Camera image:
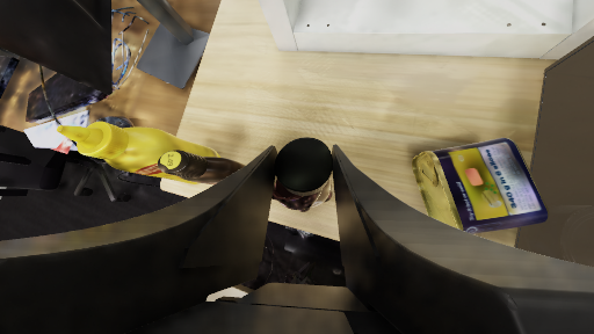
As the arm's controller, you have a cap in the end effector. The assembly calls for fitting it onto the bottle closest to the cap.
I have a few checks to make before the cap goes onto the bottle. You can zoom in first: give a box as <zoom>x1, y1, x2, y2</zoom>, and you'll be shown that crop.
<zoom>210, 80, 370, 240</zoom>
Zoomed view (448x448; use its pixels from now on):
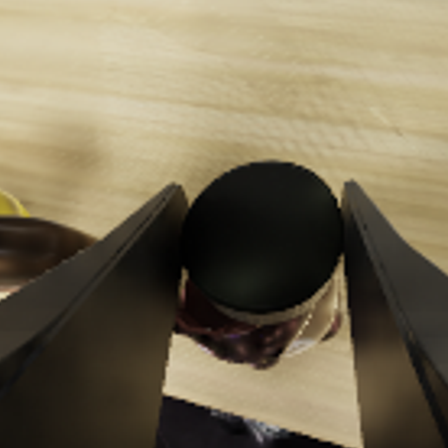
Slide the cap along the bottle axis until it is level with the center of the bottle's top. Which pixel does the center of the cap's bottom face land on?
(272, 257)
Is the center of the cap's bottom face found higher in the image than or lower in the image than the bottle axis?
Higher
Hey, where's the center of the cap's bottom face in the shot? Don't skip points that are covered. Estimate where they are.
(264, 250)
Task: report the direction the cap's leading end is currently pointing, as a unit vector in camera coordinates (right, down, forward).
[0.10, 0.24, 0.97]
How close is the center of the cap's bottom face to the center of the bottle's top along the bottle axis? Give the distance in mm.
Unclear from this far: probably 0 to 15 mm. A closer look would settle it.
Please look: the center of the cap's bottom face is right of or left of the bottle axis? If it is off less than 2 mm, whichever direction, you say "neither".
Right
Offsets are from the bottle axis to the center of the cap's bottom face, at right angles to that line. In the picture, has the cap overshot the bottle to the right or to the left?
It has overshot to the right.
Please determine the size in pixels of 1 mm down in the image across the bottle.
3.5
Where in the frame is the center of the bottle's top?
(210, 275)
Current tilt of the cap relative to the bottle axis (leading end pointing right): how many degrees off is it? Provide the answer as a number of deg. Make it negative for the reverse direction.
-7
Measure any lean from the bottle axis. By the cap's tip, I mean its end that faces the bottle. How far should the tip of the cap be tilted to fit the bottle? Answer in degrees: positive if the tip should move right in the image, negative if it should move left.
+7°
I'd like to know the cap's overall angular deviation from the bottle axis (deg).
8
